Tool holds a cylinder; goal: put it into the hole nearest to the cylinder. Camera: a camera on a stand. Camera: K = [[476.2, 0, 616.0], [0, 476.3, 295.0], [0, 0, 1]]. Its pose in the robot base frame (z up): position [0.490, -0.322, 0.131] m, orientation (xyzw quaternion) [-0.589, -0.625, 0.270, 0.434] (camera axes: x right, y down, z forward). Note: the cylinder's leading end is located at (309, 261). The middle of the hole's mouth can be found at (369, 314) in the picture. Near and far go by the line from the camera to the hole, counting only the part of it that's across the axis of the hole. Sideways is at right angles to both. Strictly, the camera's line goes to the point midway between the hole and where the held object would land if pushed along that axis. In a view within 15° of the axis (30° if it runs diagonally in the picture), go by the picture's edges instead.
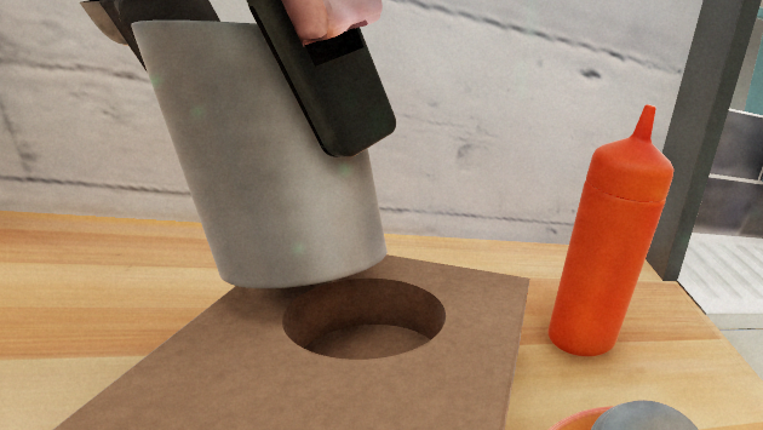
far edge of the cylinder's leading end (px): (313, 242)
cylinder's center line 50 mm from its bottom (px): (262, 81)
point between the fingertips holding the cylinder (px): (301, 145)
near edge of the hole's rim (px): (375, 358)
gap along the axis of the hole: 12 mm
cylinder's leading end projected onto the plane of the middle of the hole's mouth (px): (312, 294)
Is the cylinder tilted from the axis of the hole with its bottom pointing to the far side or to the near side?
near side
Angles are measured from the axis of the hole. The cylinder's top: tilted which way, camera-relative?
Away from the camera.
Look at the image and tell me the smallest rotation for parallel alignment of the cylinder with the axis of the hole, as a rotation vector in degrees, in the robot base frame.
[-12, 6, 0]
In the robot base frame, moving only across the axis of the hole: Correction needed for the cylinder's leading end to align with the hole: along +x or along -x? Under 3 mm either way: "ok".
+x
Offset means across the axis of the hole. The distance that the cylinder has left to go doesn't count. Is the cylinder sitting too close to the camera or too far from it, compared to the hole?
Too far
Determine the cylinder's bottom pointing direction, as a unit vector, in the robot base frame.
[0.11, 0.21, -0.97]
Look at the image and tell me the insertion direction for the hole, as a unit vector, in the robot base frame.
[0.00, 0.00, -1.00]
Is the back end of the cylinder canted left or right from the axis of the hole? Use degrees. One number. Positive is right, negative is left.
-8
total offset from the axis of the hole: 20 mm
